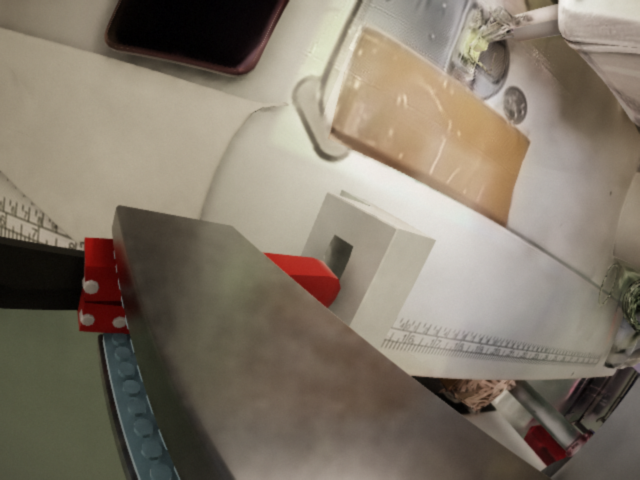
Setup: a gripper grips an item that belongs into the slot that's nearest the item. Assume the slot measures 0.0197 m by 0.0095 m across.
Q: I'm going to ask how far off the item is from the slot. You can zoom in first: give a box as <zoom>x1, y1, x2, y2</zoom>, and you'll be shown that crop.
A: <zoom>210, 180, 420, 390</zoom>
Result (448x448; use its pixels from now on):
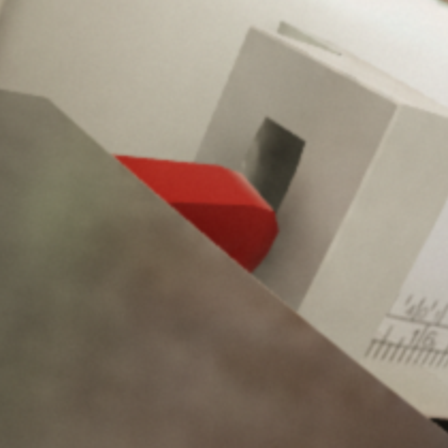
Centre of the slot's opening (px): (257, 190)
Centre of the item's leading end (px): (249, 239)
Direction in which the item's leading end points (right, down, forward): [0.67, 0.11, 0.73]
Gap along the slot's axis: 1.3 mm
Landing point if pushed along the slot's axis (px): (255, 239)
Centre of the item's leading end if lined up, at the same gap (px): (251, 190)
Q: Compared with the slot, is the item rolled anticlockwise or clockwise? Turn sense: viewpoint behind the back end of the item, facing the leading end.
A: Clockwise
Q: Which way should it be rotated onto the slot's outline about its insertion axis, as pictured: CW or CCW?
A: CCW
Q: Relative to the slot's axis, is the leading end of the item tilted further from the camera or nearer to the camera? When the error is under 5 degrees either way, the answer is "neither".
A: neither
